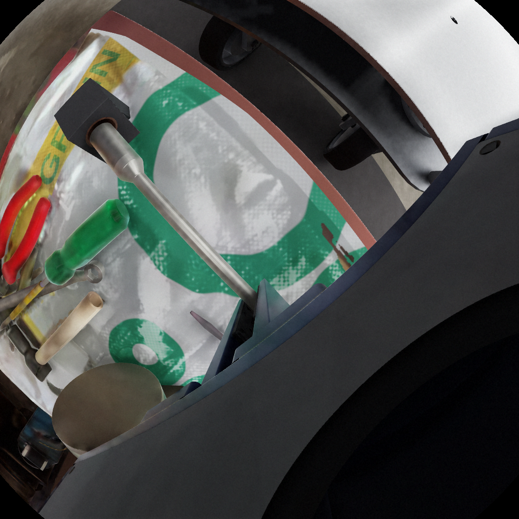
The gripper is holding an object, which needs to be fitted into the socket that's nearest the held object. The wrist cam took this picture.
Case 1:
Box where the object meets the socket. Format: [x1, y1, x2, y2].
[50, 90, 170, 210]
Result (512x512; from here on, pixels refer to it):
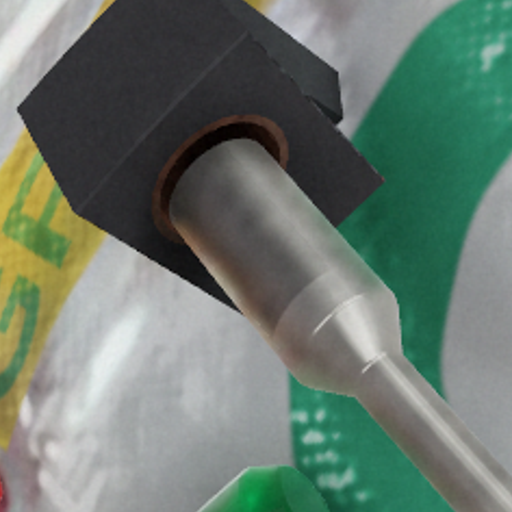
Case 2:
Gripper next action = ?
Swing the object's back end 6° nearer to the camera, pivoting on its leading end. Move the object 2.7 mm further from the camera. Then push it straight in.
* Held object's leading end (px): (217, 185)
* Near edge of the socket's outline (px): (192, 143)
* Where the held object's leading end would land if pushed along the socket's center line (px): (209, 175)
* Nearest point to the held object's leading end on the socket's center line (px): (228, 191)
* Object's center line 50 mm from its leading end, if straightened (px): (387, 401)
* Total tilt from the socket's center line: 6°
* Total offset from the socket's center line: 2.8 mm
